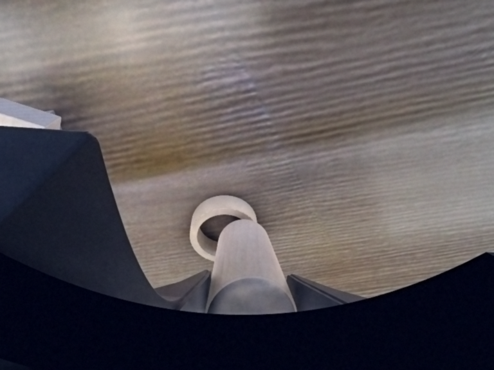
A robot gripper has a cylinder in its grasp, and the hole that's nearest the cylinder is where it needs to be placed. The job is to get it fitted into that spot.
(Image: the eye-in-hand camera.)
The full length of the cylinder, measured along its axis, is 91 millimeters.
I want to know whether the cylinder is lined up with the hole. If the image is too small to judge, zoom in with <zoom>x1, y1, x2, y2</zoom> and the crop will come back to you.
<zoom>120, 130, 360, 370</zoom>
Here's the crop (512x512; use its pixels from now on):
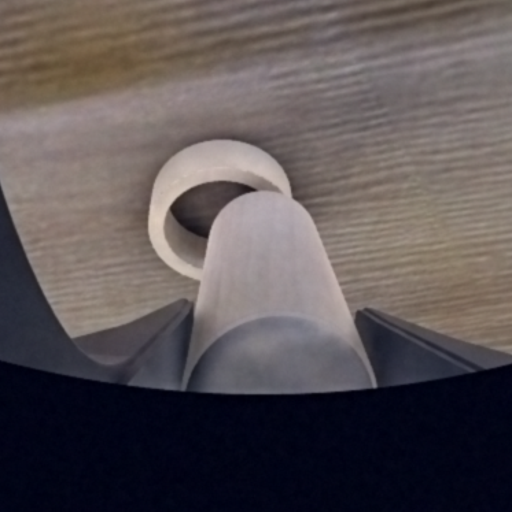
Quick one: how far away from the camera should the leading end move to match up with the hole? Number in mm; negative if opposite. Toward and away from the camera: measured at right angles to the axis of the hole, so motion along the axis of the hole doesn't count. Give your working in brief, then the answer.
Leading end at (263, 244), hole at (221, 228)
Gap along the axis ≈ 8.5 mm
Pushed straight in, it lands at (262, 225)
Its miss has a component of 0.9 px toward the camera
Scale that way ≈ 2.78 px/mm
Offset = 0.9 / 2.78 = 0.3 mm
So: 0.3
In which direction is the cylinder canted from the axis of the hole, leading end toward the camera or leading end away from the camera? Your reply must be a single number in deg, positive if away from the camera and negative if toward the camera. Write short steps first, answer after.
Leading end at (263, 244)
50 mm back along its center line: (269, 310)
If it were straight, that would be at (274, 394)
The difference has a component of 68.0 px toward the camera
At about 3.35 px/mm, that's 68.0 / 3.35 = 20.3 mm
Its back end leans asin(20.3 / 50) = 24° that way, so its leading end points away from the camera
So: 24
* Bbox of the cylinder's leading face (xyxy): [208, 191, 318, 297]
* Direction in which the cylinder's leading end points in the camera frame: [-0.03, -0.10, 0.99]
